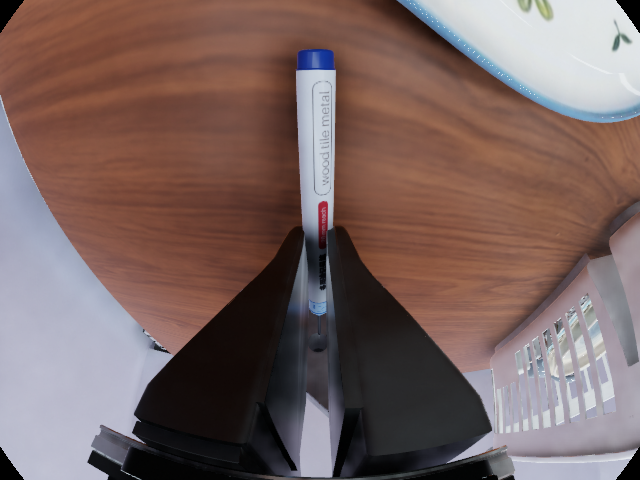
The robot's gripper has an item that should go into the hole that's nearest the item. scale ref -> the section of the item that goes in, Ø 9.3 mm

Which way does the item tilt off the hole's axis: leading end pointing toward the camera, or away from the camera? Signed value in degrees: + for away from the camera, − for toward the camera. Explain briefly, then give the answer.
Leading end at (319, 334)
50 mm back along its center line: (318, 265)
If it were straight, that would be at (319, 287)
The difference has a component of 23.2 px away from the camera
At about 2.16 px/mm, that's 23.2 / 2.16 = 10.7 mm
Its rear end leans asin(10.7 / 50) = 12° that way, so its leading end points toward the camera
Answer: -12
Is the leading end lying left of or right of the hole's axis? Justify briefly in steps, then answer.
Leading end at (319, 334), hole at (317, 342)
Gap along the axis ≈ 2.5 mm
Pushed straight in, it lands at (319, 335)
Its miss has a component of 1.6 px right
Scale that way ≈ 1.85 px/mm
Offset = 1.6 / 1.85 = 0.9 mm
Answer: Right
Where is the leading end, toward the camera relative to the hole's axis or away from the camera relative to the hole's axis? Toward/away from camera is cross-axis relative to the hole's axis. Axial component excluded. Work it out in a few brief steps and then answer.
Leading end at (319, 334), hole at (317, 342)
Gap along the axis ≈ 2.5 mm
Pushed straight in, it lands at (319, 335)
Its miss has a component of 6.5 px away from the camera
Scale that way ≈ 1.7 px/mm
Offset = 6.5 / 1.7 = 3.8 mm
Answer: Away
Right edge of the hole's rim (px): (328, 342)
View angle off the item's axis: 33 degrees
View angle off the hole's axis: 19 degrees
